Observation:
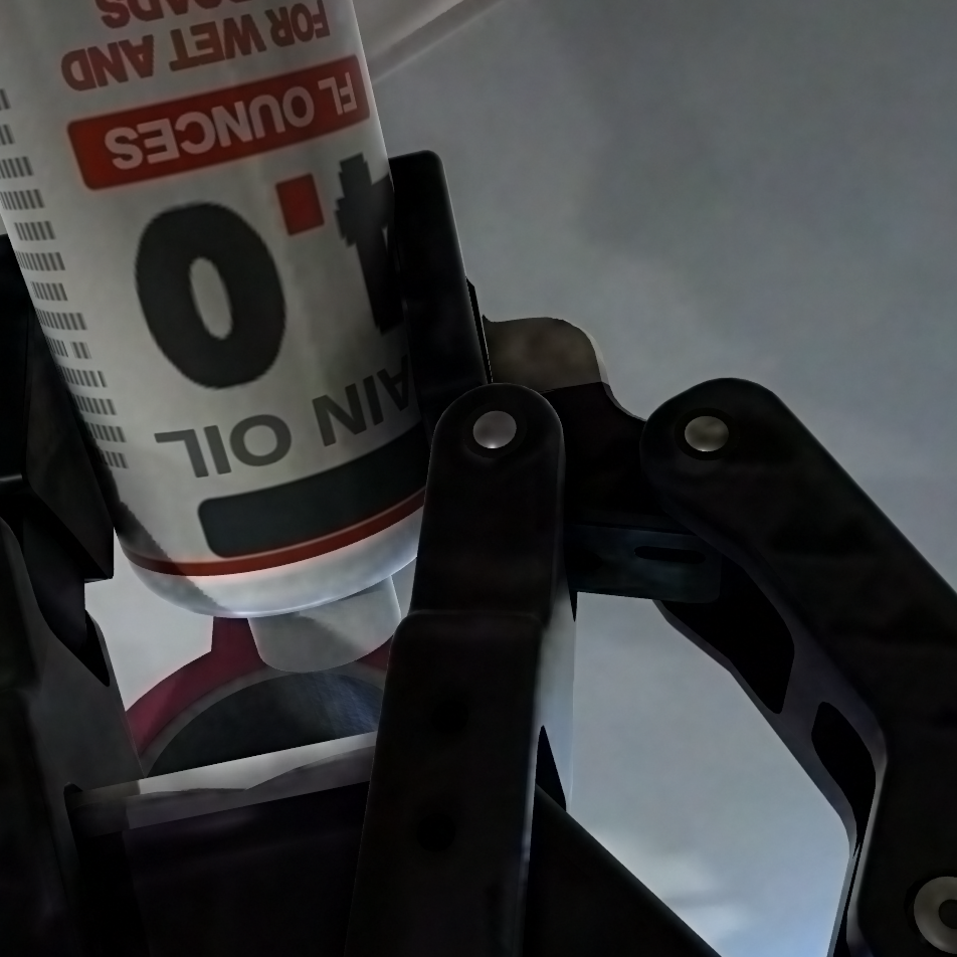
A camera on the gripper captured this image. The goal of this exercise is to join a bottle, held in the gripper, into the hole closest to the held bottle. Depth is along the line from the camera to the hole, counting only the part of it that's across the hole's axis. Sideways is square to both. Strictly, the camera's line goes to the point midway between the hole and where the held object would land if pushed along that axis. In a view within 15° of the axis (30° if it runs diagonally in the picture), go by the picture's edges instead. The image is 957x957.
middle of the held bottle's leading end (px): (330, 632)
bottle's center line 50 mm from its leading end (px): (221, 257)
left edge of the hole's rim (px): (137, 845)
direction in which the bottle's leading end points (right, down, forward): [0.19, 0.89, 0.40]
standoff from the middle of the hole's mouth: 28.1 mm
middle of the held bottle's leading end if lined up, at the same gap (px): (219, 651)
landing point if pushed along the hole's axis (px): (378, 766)
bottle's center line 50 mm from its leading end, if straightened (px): (210, 300)

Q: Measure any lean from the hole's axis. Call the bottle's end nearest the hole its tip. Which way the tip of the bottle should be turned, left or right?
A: It should be turned to the right.

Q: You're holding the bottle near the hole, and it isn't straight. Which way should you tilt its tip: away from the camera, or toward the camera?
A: away
